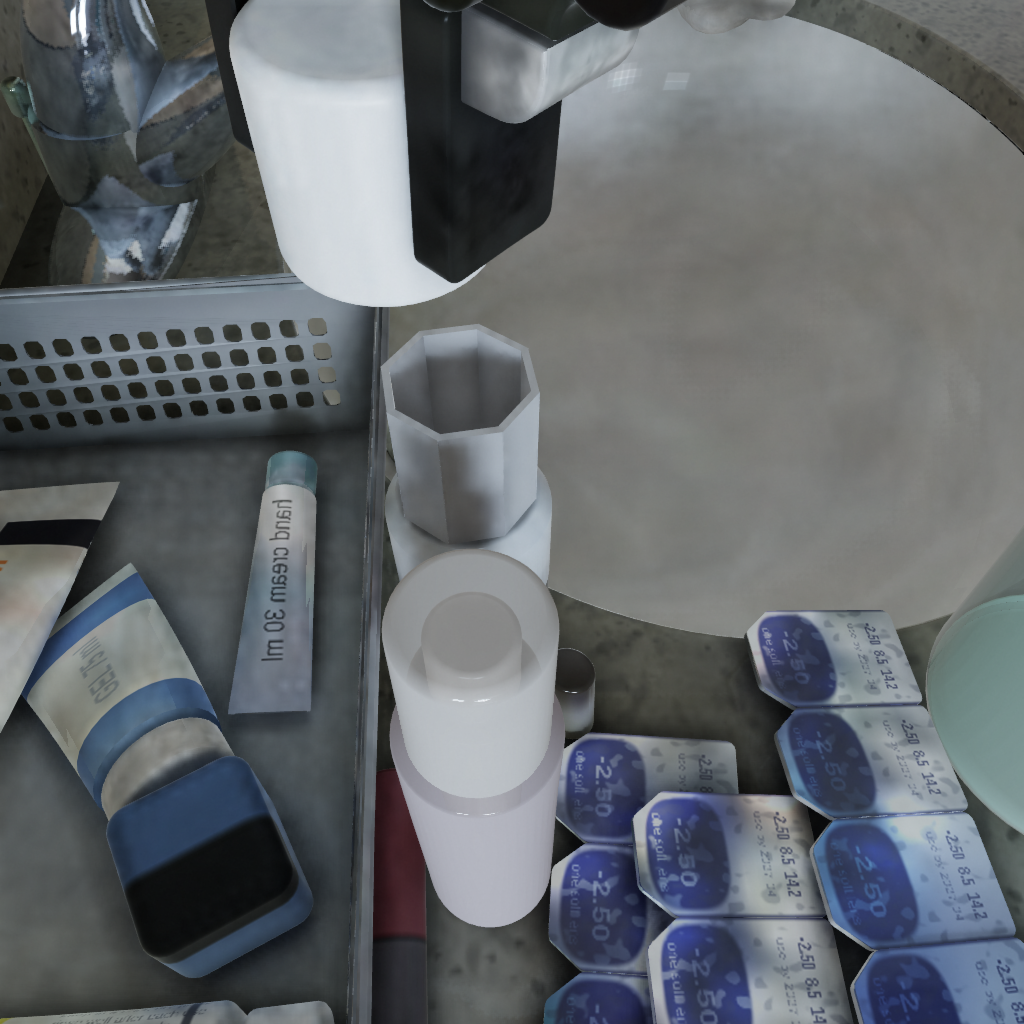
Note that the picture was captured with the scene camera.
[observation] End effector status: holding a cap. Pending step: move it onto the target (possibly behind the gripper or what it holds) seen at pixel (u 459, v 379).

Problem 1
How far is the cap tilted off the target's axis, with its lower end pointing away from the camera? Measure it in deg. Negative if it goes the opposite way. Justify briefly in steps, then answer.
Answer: If it were straight, the cap would be seen about 53° from end-on
It's seen about 51° from end-on
Its rear end leans 53 - 51 = 2° nearer to the camera, so its lower end points further from the camera
So: 2
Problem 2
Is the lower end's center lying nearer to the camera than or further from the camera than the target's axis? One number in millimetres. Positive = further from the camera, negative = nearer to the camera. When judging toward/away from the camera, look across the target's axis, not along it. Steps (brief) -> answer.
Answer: Lower end at (391, 237), target at (459, 379)
Gap along the axis ≈ 26.1 mm
Pushed straight on, it lands at (407, 356)
Its miss has a component of 27.2 px further from the camera
Scale that way ≈ 4.02 px/mm
Offset = 27.2 / 4.02 = 6.8 mm
So: 6.8
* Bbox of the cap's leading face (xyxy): [282, 171, 498, 312]
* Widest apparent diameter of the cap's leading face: 217 px
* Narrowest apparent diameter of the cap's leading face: 141 px
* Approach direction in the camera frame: [0.00, 0.58, 0.82]
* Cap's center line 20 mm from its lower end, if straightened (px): (375, 118)
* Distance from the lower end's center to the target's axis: 11.2 mm
